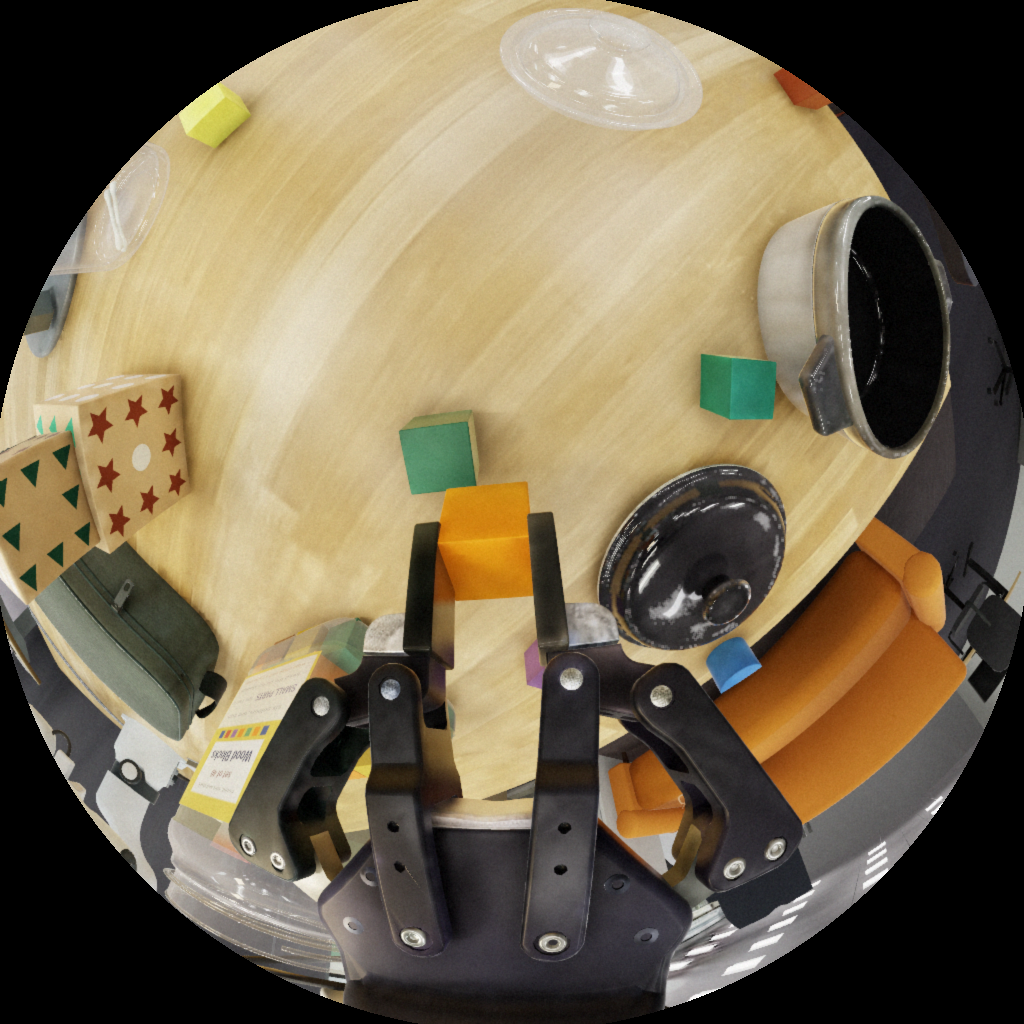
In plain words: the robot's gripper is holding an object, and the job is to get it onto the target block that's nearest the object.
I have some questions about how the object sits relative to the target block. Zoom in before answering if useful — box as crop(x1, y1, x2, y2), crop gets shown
crop(350, 350, 610, 610)
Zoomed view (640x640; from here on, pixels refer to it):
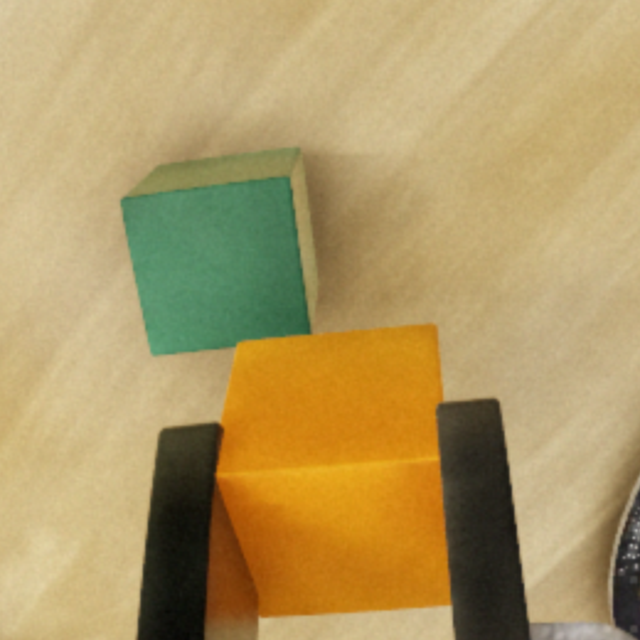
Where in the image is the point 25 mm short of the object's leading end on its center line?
[343, 545]
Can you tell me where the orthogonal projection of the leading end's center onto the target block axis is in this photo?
[198, 306]
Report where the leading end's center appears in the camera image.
[349, 407]
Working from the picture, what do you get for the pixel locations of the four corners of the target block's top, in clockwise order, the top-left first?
[117, 198], [290, 175], [312, 341], [149, 358]
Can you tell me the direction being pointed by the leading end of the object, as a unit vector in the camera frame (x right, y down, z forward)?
[-0.01, -0.64, 0.77]
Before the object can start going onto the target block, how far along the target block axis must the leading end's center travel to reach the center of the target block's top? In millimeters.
15.0 mm
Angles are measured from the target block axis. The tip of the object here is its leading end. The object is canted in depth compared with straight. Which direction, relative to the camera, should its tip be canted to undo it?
Away from the camera
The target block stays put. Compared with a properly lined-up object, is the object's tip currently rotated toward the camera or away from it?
The tip is rotated 13° toward the camera.
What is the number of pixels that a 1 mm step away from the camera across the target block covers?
6.4
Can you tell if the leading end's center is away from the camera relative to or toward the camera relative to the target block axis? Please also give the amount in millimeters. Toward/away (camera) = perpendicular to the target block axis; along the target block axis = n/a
away, 10.0 mm
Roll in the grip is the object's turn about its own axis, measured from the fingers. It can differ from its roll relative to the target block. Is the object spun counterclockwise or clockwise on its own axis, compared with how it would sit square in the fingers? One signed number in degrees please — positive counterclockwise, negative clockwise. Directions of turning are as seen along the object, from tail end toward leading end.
0
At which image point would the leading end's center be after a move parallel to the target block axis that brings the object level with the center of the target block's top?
[350, 362]
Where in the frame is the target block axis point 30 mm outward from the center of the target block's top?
[177, 351]
